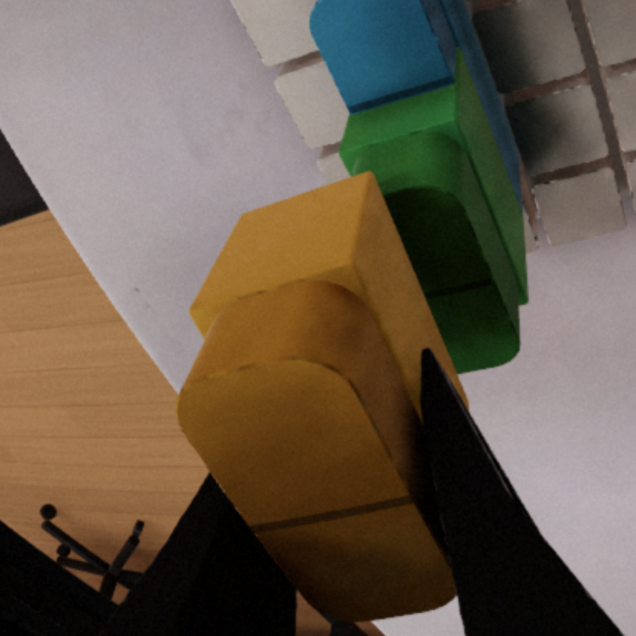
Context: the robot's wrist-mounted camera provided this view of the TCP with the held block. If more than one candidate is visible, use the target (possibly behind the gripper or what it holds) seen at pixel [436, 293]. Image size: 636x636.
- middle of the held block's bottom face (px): (360, 316)
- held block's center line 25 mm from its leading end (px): (348, 387)
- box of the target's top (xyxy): [340, 188, 520, 375]
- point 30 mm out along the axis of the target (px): (428, 399)
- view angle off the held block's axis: 33.3°
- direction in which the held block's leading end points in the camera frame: [0.05, -0.38, 0.92]
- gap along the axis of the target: 10.8 mm
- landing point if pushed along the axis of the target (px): (366, 281)
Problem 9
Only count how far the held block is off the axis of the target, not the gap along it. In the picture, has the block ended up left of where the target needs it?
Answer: Yes
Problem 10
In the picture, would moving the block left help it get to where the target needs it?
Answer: No
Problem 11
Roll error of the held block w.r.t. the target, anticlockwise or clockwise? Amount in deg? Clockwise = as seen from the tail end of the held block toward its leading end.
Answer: 0.1° anticlockwise
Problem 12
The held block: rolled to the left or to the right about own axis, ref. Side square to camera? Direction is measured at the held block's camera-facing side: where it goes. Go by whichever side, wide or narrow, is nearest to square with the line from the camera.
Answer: left
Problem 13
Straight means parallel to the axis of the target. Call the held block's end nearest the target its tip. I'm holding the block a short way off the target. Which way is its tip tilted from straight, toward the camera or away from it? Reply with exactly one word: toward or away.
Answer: away
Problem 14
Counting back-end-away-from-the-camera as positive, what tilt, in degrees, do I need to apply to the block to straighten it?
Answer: 14.3 degrees
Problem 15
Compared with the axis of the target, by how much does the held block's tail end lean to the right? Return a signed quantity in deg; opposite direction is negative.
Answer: 1.0
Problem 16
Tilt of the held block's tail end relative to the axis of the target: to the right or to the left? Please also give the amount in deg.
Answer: 1.0° right
